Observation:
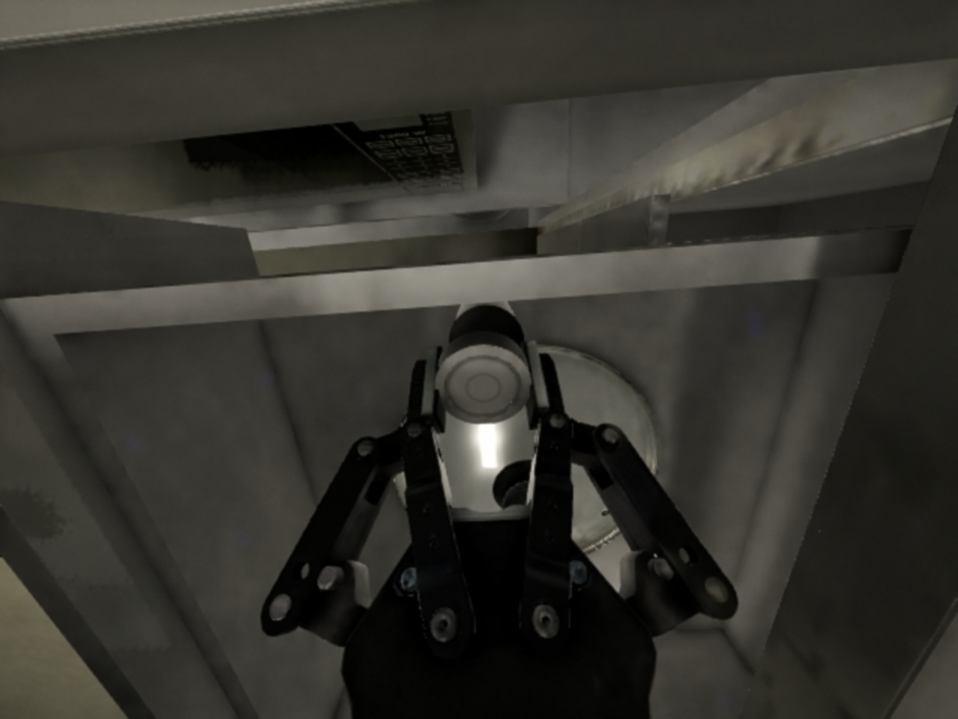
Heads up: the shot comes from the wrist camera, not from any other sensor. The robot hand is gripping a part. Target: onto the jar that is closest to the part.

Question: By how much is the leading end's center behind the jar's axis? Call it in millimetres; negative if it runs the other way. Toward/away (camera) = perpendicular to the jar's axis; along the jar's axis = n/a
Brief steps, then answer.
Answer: Leading end at (482, 371), jar at (486, 342)
Gap along the axis ≈ 27.8 mm
Pushed straight on, it lands at (482, 353)
Its miss has a component of 10.0 px away from the viewer
Scale that way ≈ 1.79 px/mm
Offset = 10.0 / 1.79 = 5.6 mm
Answer: 5.6
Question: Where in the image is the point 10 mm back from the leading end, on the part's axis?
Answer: (483, 384)
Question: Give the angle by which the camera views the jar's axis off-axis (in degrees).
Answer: 16°
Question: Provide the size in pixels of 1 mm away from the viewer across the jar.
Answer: 1.8
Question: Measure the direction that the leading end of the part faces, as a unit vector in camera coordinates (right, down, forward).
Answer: [0.00, -0.51, 0.86]
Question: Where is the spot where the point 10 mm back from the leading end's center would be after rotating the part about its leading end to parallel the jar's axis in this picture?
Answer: (482, 380)
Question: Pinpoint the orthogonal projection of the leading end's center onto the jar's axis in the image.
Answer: (487, 359)
